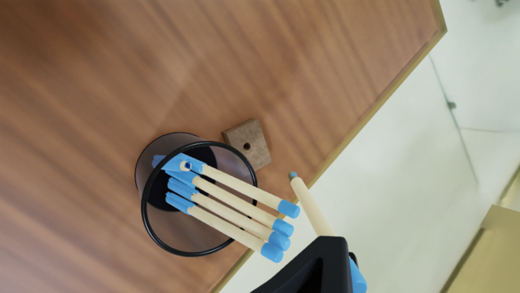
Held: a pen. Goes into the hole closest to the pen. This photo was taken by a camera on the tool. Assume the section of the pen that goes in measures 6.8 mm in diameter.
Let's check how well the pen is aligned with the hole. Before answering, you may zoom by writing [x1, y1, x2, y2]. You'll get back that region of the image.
[210, 110, 330, 230]
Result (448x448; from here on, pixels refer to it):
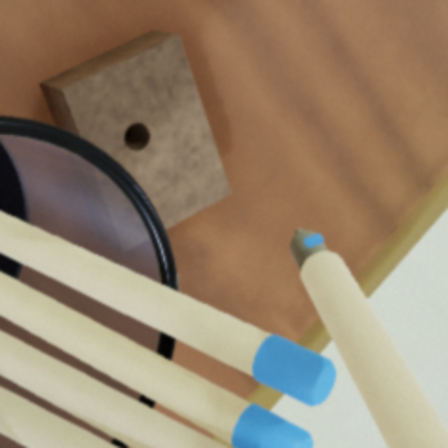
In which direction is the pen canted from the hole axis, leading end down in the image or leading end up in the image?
up
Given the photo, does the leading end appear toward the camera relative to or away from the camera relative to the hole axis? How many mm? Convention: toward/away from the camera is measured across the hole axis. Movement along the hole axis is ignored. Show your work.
Leading end at (297, 230), hole at (137, 137)
Gap along the axis ≈ 91.2 mm
Pushed straight in, it lands at (117, 157)
Its miss has a component of 11.4 px toward the camera
Scale that way ≈ 3.1 px/mm
Offset = 11.4 / 3.1 = 3.7 mm
So: toward, 3.7 mm
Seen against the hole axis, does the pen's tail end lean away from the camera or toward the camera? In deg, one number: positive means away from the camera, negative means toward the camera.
-16
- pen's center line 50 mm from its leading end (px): (366, 353)
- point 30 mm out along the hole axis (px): (186, 154)
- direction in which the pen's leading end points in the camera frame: [-0.13, -0.32, 0.94]
